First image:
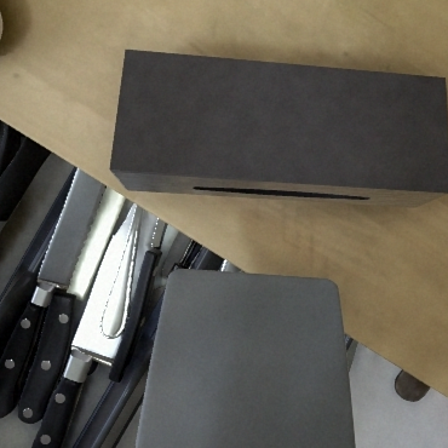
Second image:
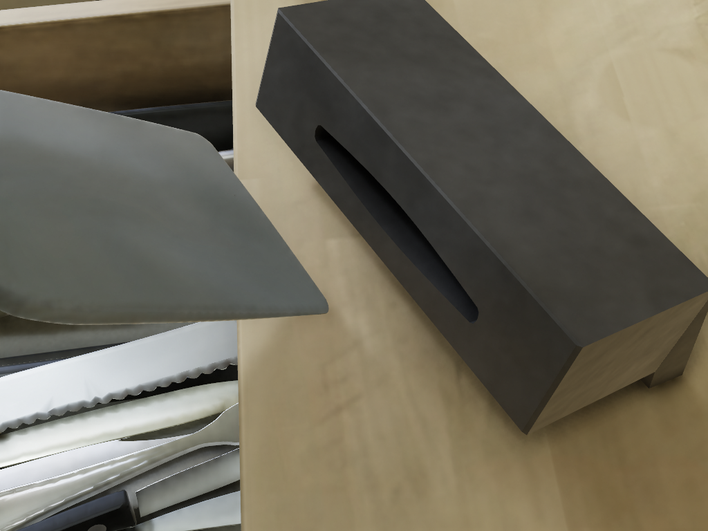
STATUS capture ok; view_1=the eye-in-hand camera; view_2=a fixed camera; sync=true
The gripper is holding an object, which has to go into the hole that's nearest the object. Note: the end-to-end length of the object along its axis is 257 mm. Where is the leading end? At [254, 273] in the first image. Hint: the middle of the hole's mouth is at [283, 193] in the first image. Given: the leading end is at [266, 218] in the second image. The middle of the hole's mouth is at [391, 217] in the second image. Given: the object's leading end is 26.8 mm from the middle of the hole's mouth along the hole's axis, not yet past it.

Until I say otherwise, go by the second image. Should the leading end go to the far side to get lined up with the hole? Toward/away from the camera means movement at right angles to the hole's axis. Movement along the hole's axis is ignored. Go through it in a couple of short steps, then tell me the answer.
The second image: leading end at [266, 218], hole at [391, 217]
The first image: leading end at [254, 273], hole at [283, 193]
Let g be the gap along the axis, d the offset away from the second image's camera, and s the offset downward in the second image
s ≈ -7.3 mm
In the second image it looks 24.3 mm out along the axis: 0.81 g + 0.58 d + 0.01 s = 24.3
In the first image it looks -8.3 mm across the axis (right is positive): -0.71 d + 0.7 s = -8.3
Solving: g = 26.9 mm, d = 4.5 mm
Answer: no

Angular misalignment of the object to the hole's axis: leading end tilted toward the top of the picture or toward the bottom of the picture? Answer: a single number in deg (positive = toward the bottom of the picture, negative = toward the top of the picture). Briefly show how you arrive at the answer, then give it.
Leading end at [266, 218]
50 mm back along its center line: [53, 199]
If it were straight, that would be at [30, 285]
The difference has a component of 72.5 px toward the top of the picture
At about 5.8 px/mm, that's 72.5 / 5.8 = 12.5 mm
Its back end leans asin(12.5 / 50) = 14° that way, so its leading end points toward the bottom of the picture
Answer: 14

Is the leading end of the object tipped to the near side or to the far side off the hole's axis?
far side

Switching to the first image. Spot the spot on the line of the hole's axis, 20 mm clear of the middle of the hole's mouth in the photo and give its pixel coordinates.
[281, 253]

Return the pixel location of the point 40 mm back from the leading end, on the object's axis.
[249, 410]

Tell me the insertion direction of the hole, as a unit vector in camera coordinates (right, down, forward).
[0.04, -0.96, 0.27]

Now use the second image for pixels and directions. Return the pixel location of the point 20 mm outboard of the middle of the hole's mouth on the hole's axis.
[315, 241]

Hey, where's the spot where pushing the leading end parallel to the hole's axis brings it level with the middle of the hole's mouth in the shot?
[370, 188]

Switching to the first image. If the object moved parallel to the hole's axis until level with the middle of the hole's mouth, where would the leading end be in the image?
[258, 191]
